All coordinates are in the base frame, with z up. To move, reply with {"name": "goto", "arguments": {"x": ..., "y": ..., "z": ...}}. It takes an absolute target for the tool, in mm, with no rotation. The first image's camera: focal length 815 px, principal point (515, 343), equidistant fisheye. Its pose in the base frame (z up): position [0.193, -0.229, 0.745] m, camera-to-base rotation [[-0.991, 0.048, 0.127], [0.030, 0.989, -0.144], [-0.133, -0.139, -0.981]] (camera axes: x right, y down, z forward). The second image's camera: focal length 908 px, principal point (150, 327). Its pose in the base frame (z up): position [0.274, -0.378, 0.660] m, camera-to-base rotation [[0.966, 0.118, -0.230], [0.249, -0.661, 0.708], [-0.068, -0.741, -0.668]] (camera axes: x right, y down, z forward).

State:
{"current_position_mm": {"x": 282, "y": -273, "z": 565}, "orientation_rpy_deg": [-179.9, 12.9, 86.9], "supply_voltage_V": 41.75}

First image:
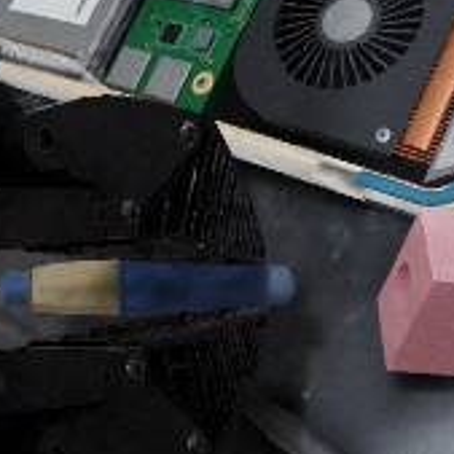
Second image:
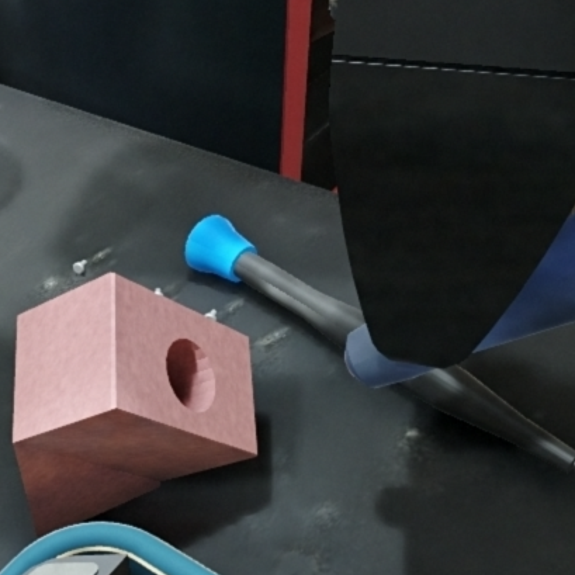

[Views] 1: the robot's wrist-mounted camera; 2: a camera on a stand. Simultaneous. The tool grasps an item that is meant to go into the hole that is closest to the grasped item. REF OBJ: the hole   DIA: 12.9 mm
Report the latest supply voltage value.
41.75 V
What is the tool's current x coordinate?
282 mm
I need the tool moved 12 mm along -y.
{"name": "goto", "arguments": {"x": 282, "y": -285, "z": 565}}
